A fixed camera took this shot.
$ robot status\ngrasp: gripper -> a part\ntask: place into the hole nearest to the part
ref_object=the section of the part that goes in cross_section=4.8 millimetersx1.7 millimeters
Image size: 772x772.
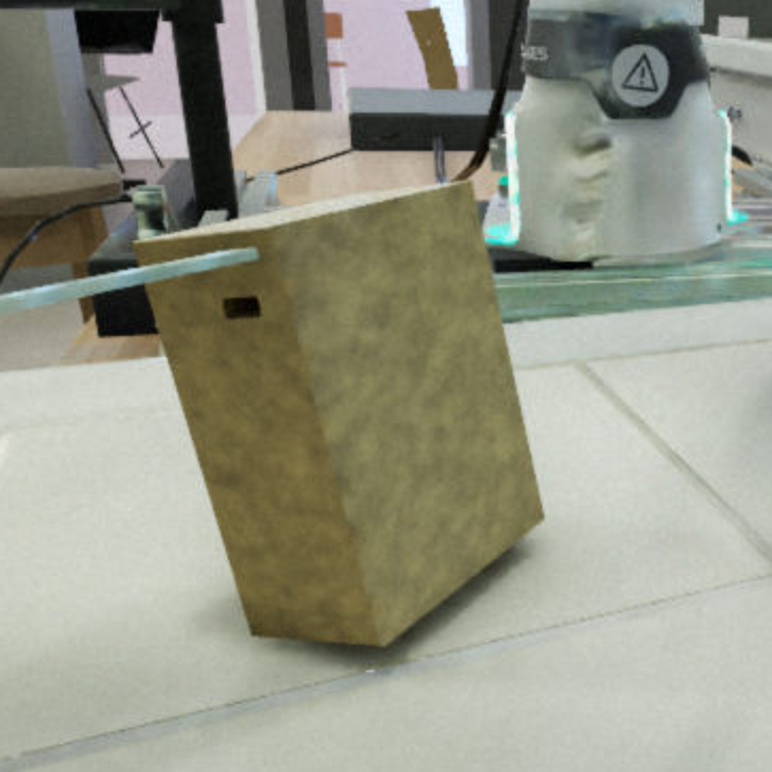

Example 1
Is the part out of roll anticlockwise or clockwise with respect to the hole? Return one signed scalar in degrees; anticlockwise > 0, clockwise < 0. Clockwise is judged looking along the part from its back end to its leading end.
-1

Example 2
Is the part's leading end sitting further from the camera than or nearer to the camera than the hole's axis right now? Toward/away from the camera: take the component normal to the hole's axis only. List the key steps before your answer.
Leading end at [245, 254], hole at [241, 308]
Gap along the axis ≈ 1.9 mm
Pushed straight in, it lands at [258, 250]
Its miss has a component of 36.7 px nearer to the camera
Scale that way ≈ 6.36 px/mm
Offset = 36.7 / 6.36 = 5.8 mm
Final answer: nearer

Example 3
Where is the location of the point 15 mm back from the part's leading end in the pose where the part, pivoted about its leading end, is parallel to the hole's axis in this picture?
[125, 284]
